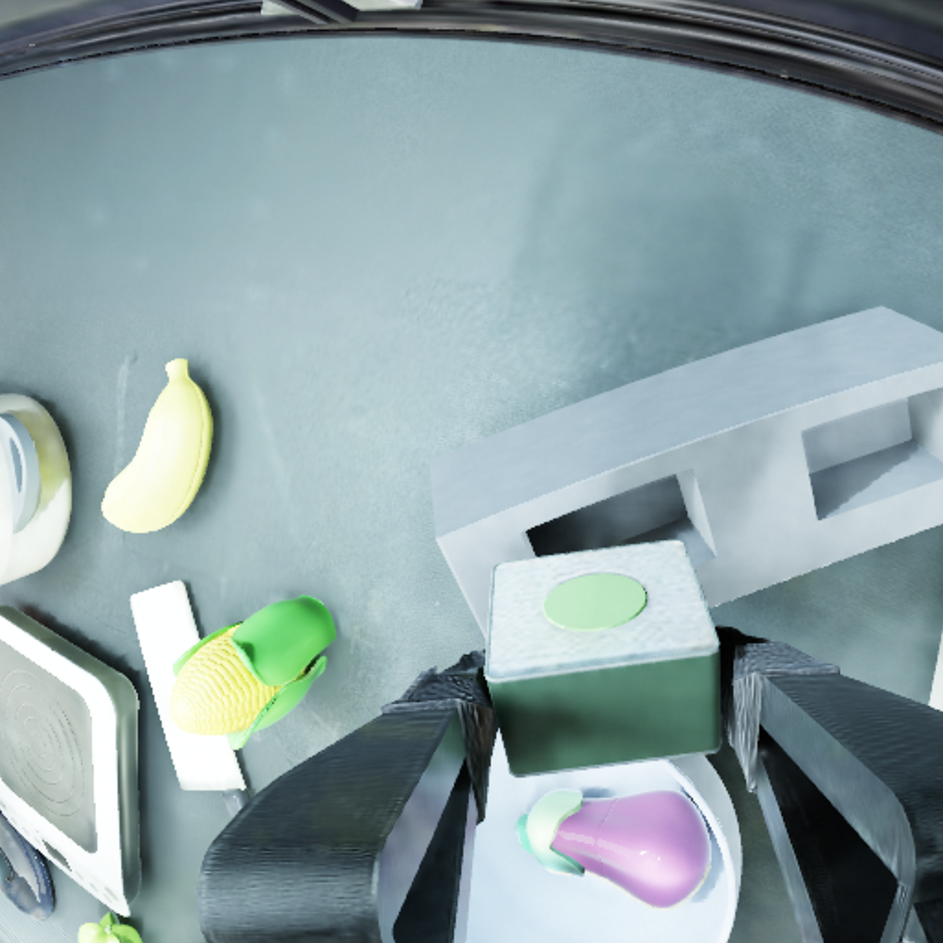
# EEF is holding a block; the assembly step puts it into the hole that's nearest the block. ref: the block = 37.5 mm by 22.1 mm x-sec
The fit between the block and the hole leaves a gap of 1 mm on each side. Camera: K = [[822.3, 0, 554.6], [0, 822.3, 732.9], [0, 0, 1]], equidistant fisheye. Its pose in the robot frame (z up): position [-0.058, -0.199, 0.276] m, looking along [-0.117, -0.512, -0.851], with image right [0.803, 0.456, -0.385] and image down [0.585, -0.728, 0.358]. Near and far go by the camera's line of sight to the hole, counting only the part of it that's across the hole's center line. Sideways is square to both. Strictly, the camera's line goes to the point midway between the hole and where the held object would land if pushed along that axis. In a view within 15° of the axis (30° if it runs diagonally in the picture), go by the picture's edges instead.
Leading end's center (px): [594, 596]
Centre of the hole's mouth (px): [622, 544]
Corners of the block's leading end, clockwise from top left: [492, 563], [683, 537], [689, 629], [511, 652]
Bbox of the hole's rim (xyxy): [519, 466, 717, 618]
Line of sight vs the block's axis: 31.5°
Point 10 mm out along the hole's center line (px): [633, 565]
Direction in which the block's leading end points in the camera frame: [-0.03, -0.65, 0.76]
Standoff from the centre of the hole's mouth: 19.1 mm
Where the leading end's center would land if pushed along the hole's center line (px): [577, 553]
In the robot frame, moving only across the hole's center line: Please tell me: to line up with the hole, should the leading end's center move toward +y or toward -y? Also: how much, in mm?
+y, 6.0 mm
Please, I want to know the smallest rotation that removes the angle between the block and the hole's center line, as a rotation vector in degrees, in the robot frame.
[-3, 6, 2]
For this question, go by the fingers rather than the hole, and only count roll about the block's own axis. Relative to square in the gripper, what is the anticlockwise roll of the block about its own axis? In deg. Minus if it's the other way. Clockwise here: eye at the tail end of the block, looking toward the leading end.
4.6
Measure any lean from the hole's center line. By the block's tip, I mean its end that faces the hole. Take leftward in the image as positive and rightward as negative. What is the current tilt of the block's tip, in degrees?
-7.2°
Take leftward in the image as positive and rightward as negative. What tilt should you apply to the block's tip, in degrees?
7.2°
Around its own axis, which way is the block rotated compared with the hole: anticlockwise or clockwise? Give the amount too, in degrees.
Clockwise, 11.1°
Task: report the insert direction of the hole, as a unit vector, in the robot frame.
[-0.59, 0.00, -0.81]
